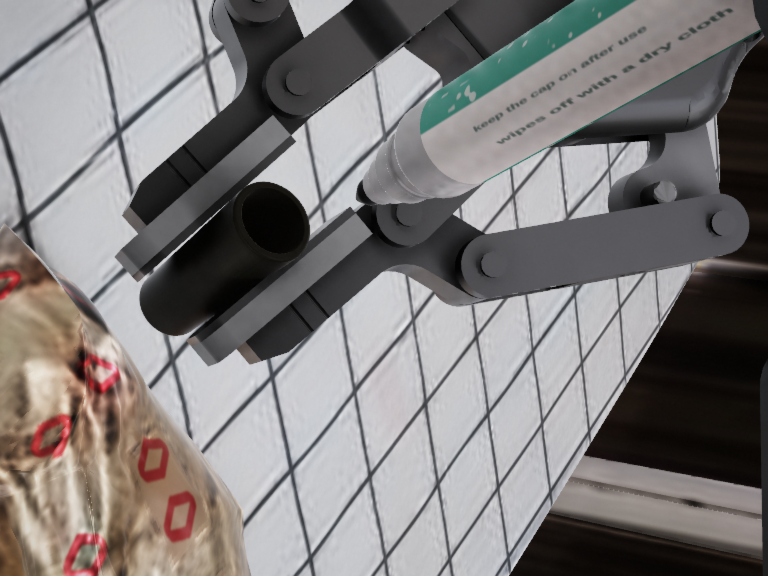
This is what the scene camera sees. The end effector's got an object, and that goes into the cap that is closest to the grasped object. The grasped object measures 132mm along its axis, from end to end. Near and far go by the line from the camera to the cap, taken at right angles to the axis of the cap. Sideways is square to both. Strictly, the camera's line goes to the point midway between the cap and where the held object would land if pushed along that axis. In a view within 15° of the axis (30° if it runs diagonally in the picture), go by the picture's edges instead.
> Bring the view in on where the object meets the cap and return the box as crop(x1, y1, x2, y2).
crop(230, 130, 520, 420)
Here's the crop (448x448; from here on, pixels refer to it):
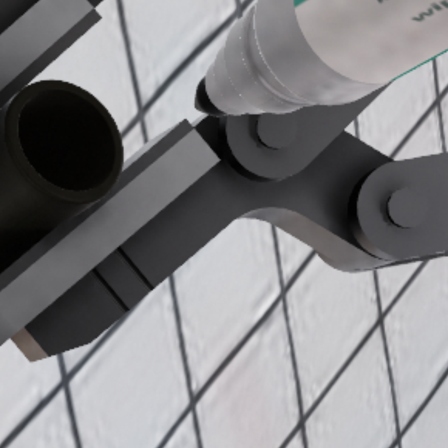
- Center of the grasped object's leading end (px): [199, 105]
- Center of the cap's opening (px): [67, 139]
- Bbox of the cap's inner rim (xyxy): [19, 89, 114, 190]
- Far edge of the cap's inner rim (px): [101, 113]
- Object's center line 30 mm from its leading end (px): [329, 27]
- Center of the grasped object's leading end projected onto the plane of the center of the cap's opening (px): [81, 197]
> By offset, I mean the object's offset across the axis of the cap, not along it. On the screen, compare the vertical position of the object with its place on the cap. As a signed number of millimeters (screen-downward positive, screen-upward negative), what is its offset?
+6.3 mm
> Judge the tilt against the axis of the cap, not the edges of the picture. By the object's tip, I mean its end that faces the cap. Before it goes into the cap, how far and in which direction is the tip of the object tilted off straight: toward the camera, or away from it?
10° away from the camera
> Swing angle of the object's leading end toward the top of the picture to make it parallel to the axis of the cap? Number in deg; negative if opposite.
-3
